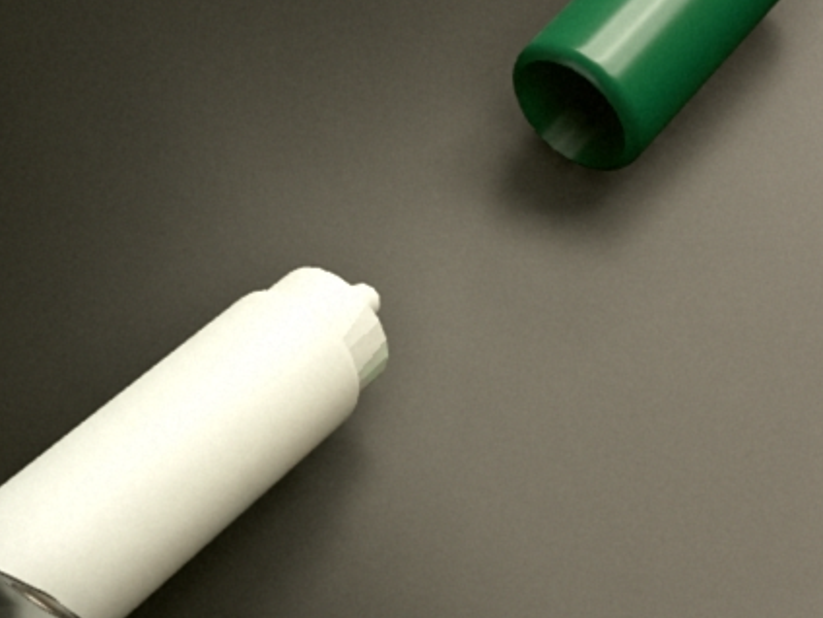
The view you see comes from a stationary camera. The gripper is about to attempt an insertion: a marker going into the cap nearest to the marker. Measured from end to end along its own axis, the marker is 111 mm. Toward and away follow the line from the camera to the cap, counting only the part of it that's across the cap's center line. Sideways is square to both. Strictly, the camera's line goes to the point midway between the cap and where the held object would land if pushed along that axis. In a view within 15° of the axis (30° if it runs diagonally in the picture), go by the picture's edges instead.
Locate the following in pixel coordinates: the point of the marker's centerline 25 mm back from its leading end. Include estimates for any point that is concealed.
(222, 419)
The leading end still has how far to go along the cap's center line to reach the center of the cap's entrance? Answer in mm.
35.3 mm
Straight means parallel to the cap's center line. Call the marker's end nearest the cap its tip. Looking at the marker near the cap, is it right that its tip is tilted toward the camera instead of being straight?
No
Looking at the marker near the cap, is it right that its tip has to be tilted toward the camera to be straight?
Yes
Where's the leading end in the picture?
(372, 293)
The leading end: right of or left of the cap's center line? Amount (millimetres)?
2.4 mm left
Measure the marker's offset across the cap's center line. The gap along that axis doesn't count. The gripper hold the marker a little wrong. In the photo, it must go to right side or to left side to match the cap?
Right side
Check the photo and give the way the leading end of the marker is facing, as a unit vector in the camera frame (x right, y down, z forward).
[0.53, -0.54, 0.65]
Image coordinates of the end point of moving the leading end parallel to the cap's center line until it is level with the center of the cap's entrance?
(554, 102)
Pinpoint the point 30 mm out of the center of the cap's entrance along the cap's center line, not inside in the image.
(418, 275)
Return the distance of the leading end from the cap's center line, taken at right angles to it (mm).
2.4
